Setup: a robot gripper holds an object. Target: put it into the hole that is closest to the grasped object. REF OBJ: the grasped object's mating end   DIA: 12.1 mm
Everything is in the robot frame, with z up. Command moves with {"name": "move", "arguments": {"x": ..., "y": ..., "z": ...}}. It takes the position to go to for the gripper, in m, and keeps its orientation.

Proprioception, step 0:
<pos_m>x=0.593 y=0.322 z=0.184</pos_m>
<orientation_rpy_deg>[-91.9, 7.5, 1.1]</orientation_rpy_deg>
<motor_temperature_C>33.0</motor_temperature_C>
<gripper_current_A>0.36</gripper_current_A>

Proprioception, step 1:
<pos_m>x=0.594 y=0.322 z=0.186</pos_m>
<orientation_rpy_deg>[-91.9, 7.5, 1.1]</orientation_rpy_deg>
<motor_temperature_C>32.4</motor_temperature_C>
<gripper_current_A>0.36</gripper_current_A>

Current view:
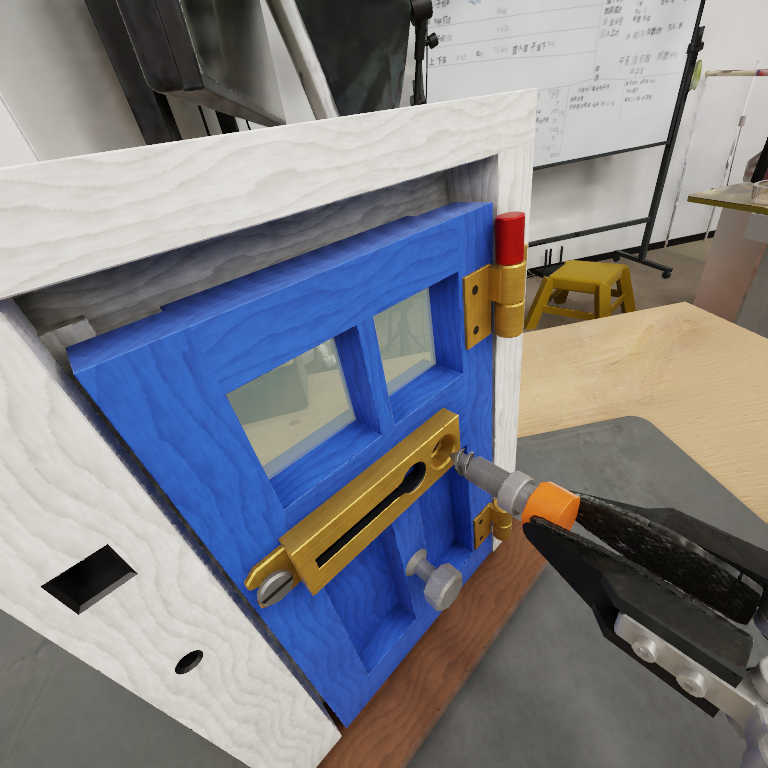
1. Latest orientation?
[-91.9, 7.5, 1.1]
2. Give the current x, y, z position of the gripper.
x=0.594 y=0.322 z=0.186
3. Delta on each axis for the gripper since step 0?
x=0.001 y=0.000 z=0.002
